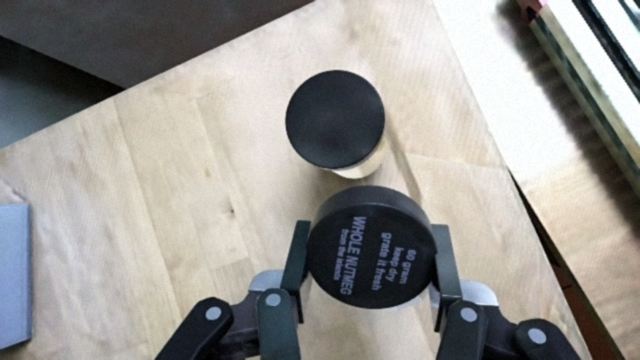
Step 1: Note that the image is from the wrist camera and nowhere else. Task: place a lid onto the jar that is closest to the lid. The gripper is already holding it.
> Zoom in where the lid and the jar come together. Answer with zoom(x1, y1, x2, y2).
zoom(270, 120, 500, 350)
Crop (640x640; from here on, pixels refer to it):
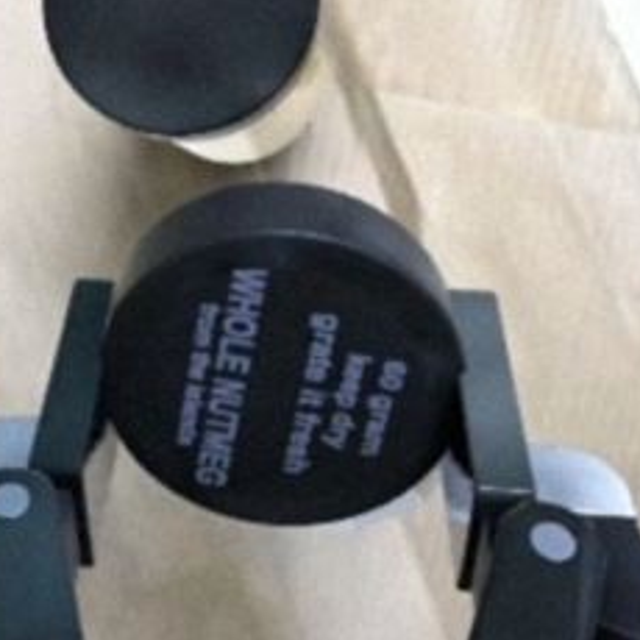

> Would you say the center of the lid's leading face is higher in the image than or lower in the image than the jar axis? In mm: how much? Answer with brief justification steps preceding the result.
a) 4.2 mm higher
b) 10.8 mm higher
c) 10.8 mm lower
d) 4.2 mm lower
Leading end at (278, 333), jar at (331, 391)
Gap along the axis ≈ 18.8 mm
Pushed straight on, it lands at (286, 323)
Its miss has a component of 67.0 px toward the top of the picture
Scale that way ≈ 6.21 px/mm
Offset = 67.0 / 6.21 = 10.8 mm
Answer: b

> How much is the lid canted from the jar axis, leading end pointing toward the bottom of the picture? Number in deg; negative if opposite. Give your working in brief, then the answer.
Leading end at (278, 333)
10 mm back along its center line: (278, 375)
If it were straight, that would be at (274, 338)
The difference has a component of 37.0 px toward the bottom of the picture
At about 7.28 px/mm, that's 37.0 / 7.28 = 5.1 mm
Its back end leans asin(5.1 / 10) = 31° that way, so its leading end points toward the top of the picture
Answer: -31

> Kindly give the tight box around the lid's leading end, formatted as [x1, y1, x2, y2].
[110, 180, 454, 466]

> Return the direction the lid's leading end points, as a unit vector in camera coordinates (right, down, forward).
[0.11, -0.45, 0.89]

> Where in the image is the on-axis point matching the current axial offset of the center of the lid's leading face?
(329, 408)
